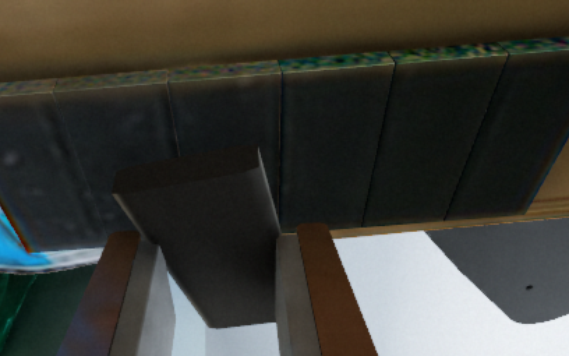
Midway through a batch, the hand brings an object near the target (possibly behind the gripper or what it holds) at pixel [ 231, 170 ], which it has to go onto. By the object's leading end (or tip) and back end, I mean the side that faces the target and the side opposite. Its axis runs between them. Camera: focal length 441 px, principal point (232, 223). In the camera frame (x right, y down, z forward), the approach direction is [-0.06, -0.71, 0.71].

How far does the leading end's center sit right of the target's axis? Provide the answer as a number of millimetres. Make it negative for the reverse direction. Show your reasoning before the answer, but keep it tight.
Leading end at (227, 246), target at (231, 170)
Gap along the axis ≈ 23.0 mm
Pushed straight on, it lands at (221, 159)
Its miss has a component of 9.7 px left
Scale that way ≈ 4.99 px/mm
Offset = 9.7 / 4.99 = 1.9 mm
Answer: -1.9

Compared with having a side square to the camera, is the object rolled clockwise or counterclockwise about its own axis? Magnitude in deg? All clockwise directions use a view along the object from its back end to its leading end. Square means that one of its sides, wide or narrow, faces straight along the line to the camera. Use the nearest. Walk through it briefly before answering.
Across its leading end, its midline runs from (173, 254) to (283, 237)
Square to the camera, that would run from (169, 246) to (283, 245)
So it's rolled about 14° counterclockwise
Answer: Counterclockwise, 14°

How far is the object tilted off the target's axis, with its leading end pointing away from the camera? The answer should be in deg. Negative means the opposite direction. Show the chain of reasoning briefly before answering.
If it were straight, the object would be seen about 48° from end-on
It's seen about 56° from end-on
Its back end leans 56 - 48 = 8° away from the camera, so its leading end points towards the camera
Answer: -8

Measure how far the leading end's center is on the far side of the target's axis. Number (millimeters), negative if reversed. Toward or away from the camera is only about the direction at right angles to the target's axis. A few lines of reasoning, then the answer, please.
Leading end at (227, 246), target at (231, 170)
Gap along the axis ≈ 23.0 mm
Pushed straight on, it lands at (221, 159)
Its miss has a component of 11.3 px towards the camera
Scale that way ≈ 3.99 px/mm
Offset = 11.3 / 3.99 = 2.8 mm
Answer: -2.8

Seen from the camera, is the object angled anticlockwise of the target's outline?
Yes

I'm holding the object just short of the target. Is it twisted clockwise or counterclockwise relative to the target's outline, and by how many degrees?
Counterclockwise, 11 degrees.

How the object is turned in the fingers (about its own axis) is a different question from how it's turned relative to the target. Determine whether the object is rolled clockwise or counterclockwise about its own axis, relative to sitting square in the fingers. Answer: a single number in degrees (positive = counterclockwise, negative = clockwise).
11

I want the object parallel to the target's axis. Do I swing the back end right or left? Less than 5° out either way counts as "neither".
neither

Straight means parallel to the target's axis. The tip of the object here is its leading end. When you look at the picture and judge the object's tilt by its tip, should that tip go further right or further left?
The tip should go further left.
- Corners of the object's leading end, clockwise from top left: (116, 168), (257, 141), (299, 296), (209, 307)
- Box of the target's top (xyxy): [165, 70, 283, 242]
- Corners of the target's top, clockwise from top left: (165, 80), (283, 70), (279, 234), (194, 242)
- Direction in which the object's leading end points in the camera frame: [-0.02, -0.80, 0.59]
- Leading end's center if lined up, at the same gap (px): (239, 256)
